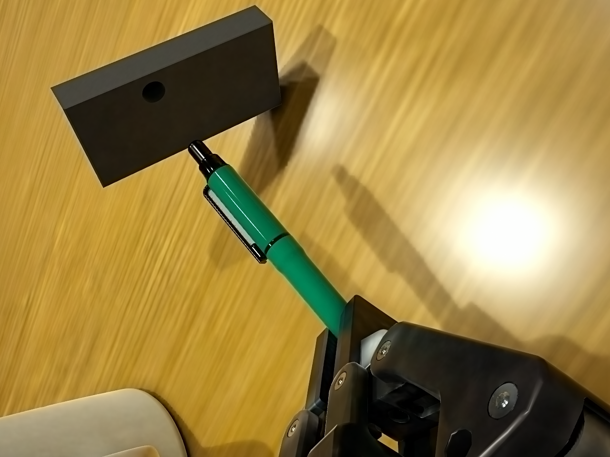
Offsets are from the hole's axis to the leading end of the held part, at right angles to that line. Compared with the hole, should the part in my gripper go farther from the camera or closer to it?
It should go closer to the camera.
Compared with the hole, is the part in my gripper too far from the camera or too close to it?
It's too far from the camera.
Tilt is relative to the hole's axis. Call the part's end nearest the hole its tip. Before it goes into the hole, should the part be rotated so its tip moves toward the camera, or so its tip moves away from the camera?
It should be rotated so its tip moves away from the camera.
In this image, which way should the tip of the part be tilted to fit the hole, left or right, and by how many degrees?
Right, 3 degrees
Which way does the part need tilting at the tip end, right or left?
Right
